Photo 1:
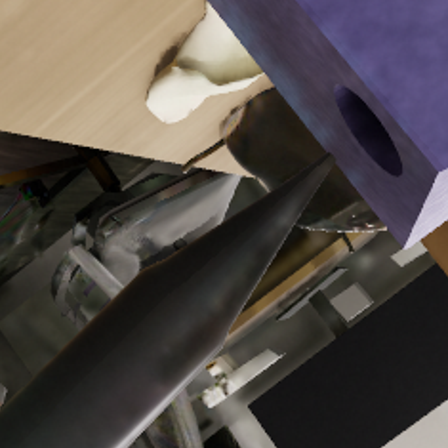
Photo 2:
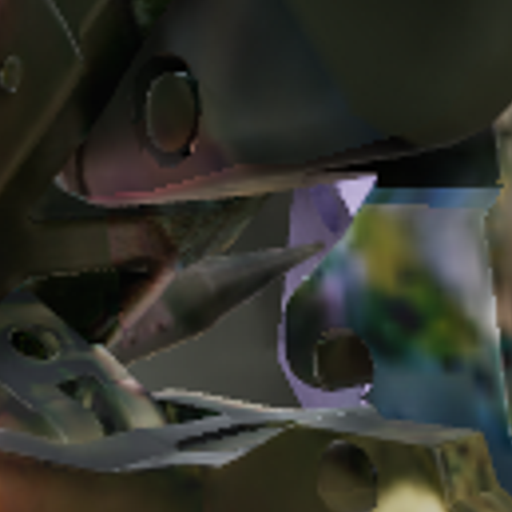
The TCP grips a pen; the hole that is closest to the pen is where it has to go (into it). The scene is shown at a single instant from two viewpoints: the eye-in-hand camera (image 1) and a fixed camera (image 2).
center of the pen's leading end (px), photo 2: [322, 245]
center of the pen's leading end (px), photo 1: [332, 156]
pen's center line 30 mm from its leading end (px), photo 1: [114, 377]
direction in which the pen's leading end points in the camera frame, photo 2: [0.92, -0.34, 0.21]
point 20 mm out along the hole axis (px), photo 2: [195, 251]
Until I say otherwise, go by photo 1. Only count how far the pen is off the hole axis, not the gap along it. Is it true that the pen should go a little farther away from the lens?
No
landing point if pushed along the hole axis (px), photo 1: [354, 140]
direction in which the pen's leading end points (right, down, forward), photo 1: [0.70, -0.70, 0.15]
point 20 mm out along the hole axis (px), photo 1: [192, 254]
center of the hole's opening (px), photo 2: [323, 200]
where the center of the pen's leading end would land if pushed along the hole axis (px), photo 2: [340, 237]
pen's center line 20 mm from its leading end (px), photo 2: [198, 293]
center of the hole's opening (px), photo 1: [367, 131]
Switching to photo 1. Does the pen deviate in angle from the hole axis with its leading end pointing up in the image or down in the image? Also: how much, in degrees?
up, 10.2°
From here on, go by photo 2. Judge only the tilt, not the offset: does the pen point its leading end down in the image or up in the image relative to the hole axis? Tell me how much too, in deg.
down, 0.4°
